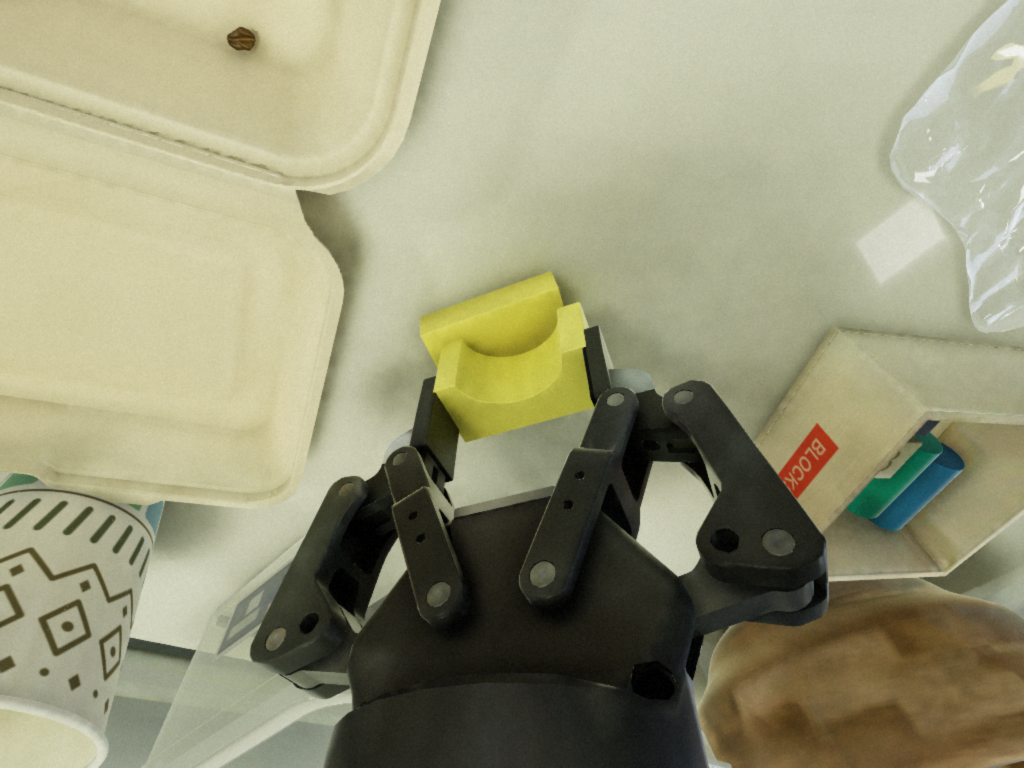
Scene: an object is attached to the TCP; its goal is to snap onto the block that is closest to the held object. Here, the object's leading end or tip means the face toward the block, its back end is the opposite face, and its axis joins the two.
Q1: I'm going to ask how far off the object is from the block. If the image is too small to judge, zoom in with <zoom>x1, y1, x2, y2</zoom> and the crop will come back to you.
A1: <zoom>390, 190, 690, 490</zoom>
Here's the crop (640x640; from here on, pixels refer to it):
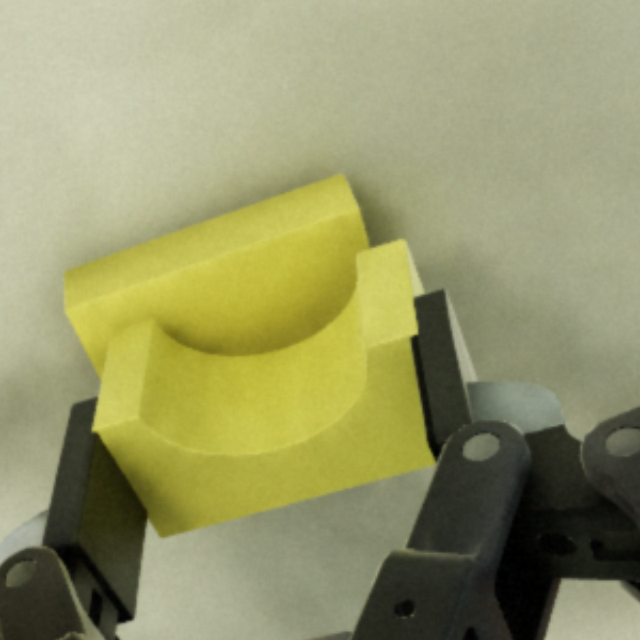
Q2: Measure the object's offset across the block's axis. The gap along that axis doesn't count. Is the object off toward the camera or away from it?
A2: away
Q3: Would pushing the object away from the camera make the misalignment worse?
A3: Yes
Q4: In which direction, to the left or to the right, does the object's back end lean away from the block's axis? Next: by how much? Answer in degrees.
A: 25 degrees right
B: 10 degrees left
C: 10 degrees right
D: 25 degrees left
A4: B
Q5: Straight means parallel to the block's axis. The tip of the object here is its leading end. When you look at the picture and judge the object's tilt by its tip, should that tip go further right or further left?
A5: The tip should go further left.
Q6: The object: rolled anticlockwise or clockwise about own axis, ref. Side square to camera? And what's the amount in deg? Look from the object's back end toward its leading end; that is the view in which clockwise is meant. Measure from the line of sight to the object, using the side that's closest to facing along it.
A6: Anticlockwise, 21 degrees
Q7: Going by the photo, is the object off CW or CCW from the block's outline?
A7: It's off 5° CCW.
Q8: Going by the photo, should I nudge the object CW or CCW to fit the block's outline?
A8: Nudge it 5° CW.
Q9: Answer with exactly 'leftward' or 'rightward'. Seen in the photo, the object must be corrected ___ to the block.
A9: leftward
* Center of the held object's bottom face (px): [279, 344]
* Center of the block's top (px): [233, 318]
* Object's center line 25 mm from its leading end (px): [279, 428]
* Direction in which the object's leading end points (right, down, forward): [0.02, -0.64, 0.77]
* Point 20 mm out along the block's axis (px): [248, 380]
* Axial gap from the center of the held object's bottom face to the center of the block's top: 0.007 m
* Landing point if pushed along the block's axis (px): [274, 324]
